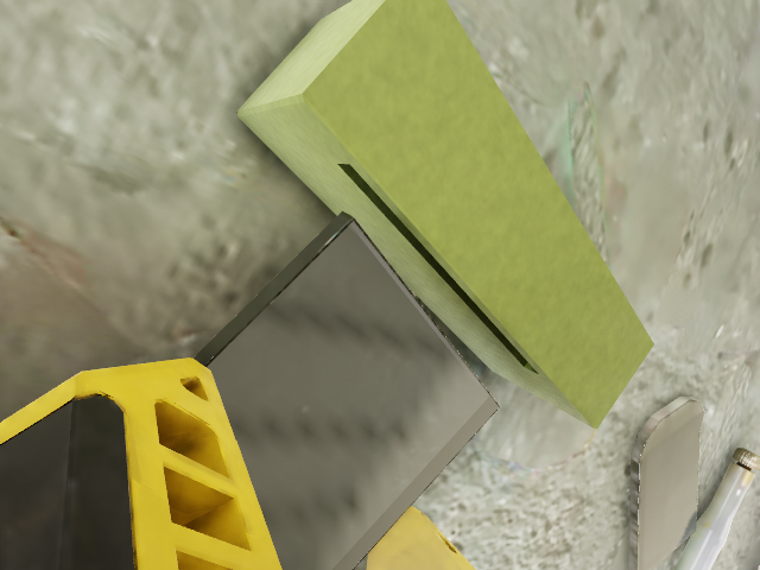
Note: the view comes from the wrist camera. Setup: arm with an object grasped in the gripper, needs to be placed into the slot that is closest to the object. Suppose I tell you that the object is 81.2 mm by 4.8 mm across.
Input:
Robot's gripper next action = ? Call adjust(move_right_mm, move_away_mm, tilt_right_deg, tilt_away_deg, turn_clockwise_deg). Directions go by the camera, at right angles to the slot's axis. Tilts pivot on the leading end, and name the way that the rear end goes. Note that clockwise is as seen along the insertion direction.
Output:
adjust(-2.8, -2.8, 6, 0, -9)
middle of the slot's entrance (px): (455, 286)
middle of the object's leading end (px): (437, 328)
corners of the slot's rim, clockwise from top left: (336, 163), (349, 164), (540, 375), (524, 367)
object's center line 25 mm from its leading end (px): (365, 404)
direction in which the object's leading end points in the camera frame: [0.70, -0.71, 0.12]
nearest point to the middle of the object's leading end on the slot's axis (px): (429, 320)
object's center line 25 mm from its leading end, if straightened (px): (374, 411)
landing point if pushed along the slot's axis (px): (462, 295)
